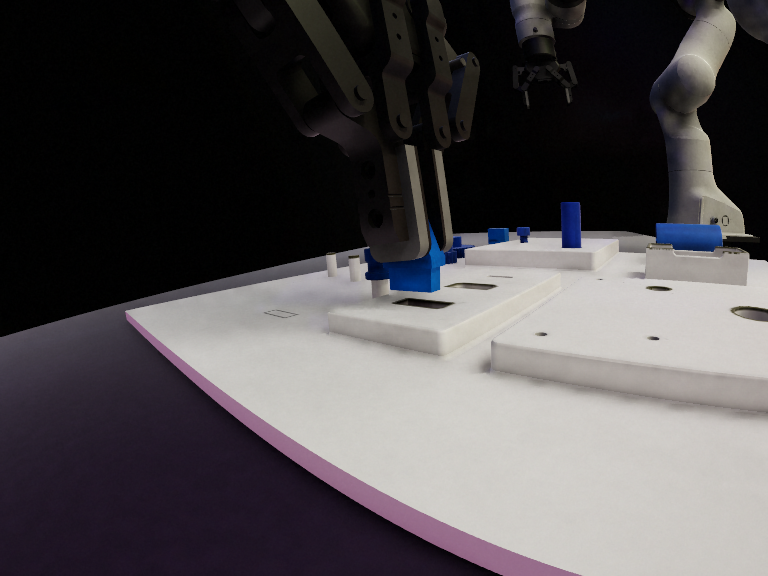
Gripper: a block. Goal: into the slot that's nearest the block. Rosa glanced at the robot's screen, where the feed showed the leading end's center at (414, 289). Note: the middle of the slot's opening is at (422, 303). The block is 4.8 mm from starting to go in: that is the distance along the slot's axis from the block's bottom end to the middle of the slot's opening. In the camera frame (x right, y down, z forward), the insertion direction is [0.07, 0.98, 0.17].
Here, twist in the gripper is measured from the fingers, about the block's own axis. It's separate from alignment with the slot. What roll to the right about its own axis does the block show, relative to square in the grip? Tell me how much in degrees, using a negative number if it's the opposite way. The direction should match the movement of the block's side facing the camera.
4
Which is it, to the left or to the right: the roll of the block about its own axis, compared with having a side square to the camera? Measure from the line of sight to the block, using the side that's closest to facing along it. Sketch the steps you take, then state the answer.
Across its leading end, its midline runs from (394, 288) to (436, 291)
Square to the camera, that would run from (390, 291) to (439, 288)
So it's rolled about 32° to the left
So: left
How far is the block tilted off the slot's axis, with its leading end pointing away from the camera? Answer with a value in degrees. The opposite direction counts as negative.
0
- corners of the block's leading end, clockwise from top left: (389, 290), (399, 286), (440, 289), (432, 293)
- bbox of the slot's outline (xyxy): [393, 298, 452, 308]
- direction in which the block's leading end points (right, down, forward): [0.06, 0.98, 0.18]
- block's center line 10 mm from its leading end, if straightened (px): (413, 262)
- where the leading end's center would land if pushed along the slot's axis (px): (415, 302)
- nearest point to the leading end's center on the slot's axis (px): (421, 290)
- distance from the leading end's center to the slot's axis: 2.8 mm
